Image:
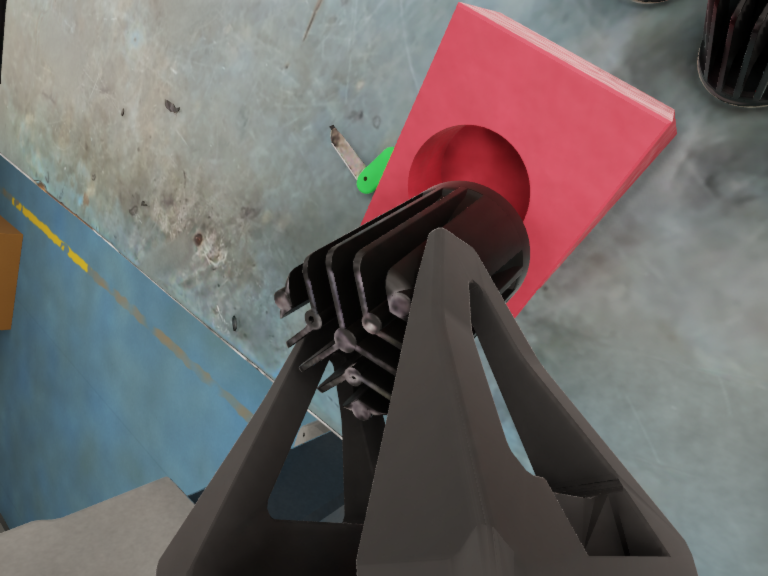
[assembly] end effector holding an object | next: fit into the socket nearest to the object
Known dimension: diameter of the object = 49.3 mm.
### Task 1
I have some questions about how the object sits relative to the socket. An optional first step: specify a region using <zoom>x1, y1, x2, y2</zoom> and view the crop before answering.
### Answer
<zoom>280, 70, 630, 420</zoom>
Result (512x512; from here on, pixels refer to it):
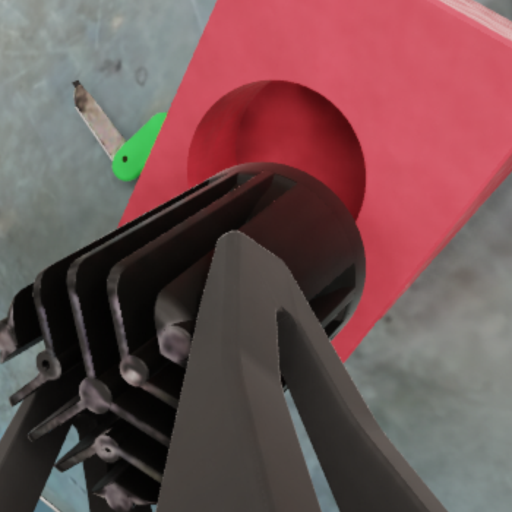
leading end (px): (265, 262)
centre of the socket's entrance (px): (270, 178)
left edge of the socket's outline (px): (186, 167)
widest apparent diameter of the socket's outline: 189 px
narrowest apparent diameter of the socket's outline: 176 px
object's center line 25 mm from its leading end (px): (223, 295)
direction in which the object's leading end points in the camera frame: [0.50, -0.35, 0.79]
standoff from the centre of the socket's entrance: 31 mm
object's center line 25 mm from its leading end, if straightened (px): (223, 297)
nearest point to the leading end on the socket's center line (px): (224, 206)
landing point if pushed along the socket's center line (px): (305, 227)

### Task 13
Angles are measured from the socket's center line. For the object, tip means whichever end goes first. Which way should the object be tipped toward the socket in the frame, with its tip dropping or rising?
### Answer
rising

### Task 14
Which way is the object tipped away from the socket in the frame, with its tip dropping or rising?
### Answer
dropping

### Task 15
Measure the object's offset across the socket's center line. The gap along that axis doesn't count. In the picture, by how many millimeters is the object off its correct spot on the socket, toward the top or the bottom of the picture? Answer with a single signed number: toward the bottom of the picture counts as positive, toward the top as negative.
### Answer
+13 mm

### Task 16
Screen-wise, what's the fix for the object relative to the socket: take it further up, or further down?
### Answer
Take it further up on the screen.
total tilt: 2°
